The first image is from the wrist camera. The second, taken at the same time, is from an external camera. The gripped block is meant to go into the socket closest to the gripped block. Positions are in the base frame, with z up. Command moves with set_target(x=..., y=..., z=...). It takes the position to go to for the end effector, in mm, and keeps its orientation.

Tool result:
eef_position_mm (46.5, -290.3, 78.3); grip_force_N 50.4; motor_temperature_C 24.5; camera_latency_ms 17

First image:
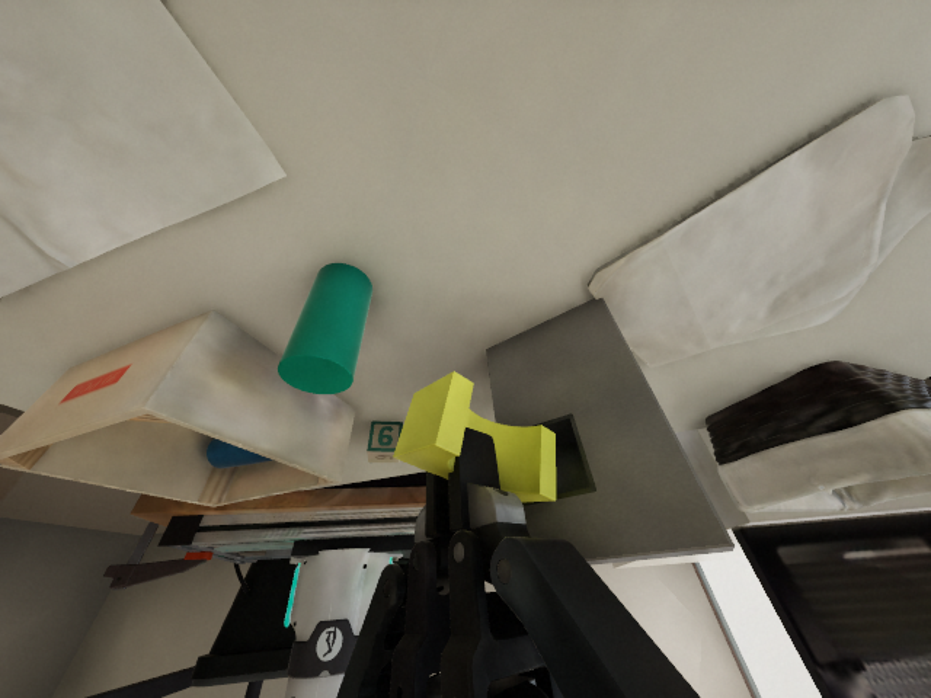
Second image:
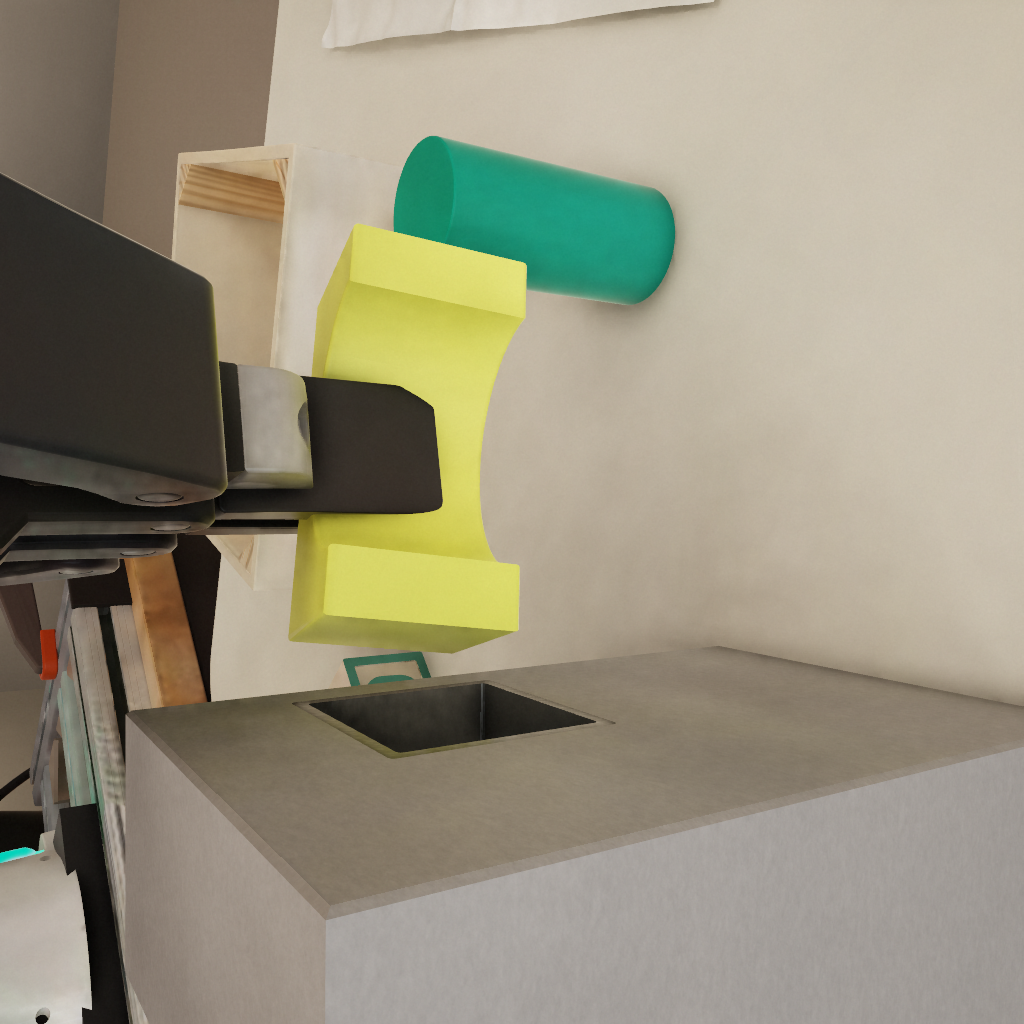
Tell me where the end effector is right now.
(46.5, -290.3, 78.3)

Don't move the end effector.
set_target(x=46.5, y=-290.3, z=78.3)
